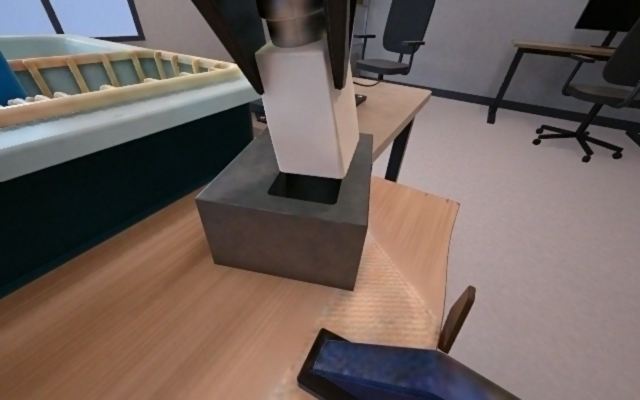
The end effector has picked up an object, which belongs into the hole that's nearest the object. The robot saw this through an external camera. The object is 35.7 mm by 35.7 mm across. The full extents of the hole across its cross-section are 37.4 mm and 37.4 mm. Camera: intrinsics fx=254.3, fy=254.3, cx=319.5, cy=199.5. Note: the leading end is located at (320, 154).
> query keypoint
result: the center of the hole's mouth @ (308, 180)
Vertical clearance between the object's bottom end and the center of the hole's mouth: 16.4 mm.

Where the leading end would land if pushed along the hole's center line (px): (319, 179)
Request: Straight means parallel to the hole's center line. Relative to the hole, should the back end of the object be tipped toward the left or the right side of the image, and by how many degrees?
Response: Toward the right side, 11 degrees
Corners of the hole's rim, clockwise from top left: (286, 161), (344, 169), (336, 205), (265, 194)
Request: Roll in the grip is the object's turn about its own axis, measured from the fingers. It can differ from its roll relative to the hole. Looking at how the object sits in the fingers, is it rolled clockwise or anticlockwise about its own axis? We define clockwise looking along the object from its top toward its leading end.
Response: Clockwise
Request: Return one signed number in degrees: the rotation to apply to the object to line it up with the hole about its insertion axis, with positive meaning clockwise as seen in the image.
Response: -8
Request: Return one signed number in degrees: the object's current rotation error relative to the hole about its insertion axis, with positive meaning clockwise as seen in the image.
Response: 8
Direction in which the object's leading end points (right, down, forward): [0.15, 0.66, 0.73]
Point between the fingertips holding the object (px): (304, 91)
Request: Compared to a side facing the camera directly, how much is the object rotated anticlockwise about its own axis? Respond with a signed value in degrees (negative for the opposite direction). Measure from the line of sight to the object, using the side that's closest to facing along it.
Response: -24
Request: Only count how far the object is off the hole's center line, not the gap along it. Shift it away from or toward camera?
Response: Toward
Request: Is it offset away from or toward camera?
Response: Away
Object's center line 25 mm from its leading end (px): (313, 111)
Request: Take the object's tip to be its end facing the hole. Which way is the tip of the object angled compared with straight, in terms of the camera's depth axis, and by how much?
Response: Away from the camera, 11°
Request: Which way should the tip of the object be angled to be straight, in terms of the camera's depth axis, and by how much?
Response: Toward the camera, 11°
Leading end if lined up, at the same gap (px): (309, 155)
